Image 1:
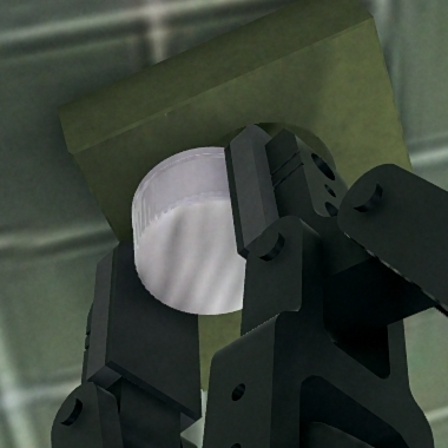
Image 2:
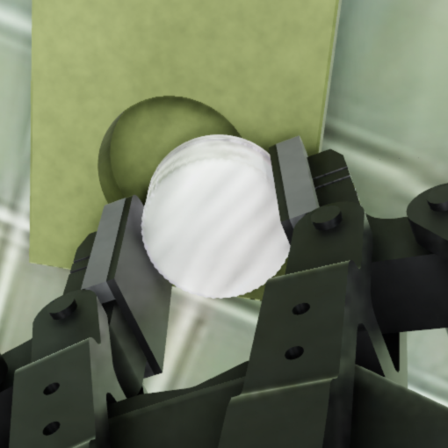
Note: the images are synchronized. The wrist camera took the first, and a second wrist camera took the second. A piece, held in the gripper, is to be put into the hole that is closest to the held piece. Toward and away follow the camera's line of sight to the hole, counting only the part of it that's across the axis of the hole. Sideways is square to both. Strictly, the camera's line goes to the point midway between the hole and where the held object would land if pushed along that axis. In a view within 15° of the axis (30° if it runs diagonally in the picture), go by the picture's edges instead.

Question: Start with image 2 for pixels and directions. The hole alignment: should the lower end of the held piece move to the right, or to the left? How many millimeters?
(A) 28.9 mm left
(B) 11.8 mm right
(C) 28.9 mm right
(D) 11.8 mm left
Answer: D
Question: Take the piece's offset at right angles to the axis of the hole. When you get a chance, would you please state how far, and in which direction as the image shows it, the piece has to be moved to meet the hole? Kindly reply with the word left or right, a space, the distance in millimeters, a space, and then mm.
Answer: left 11.8 mm
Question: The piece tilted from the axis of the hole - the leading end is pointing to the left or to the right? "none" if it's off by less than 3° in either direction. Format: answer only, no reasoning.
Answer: left
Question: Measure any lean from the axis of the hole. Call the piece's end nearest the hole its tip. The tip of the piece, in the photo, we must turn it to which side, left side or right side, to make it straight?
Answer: right
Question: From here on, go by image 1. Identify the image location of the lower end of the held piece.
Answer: (207, 209)
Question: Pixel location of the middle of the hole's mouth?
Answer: (258, 195)
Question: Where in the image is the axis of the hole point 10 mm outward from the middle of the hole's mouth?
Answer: (272, 221)
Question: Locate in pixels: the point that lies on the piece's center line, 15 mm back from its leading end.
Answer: (215, 256)
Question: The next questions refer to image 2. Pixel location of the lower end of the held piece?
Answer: (219, 202)
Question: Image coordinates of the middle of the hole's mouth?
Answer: (174, 173)
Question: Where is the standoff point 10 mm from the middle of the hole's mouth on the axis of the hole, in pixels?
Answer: (163, 188)
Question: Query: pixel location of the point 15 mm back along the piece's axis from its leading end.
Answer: (217, 230)
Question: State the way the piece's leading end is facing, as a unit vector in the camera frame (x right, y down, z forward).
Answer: [0.05, -0.37, 0.93]
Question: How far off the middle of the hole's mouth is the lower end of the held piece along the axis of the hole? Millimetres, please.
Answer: 2.7 mm
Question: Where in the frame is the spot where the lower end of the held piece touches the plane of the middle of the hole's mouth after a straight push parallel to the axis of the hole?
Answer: (221, 198)
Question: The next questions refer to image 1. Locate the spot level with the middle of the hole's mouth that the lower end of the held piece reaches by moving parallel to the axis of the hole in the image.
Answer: (204, 202)
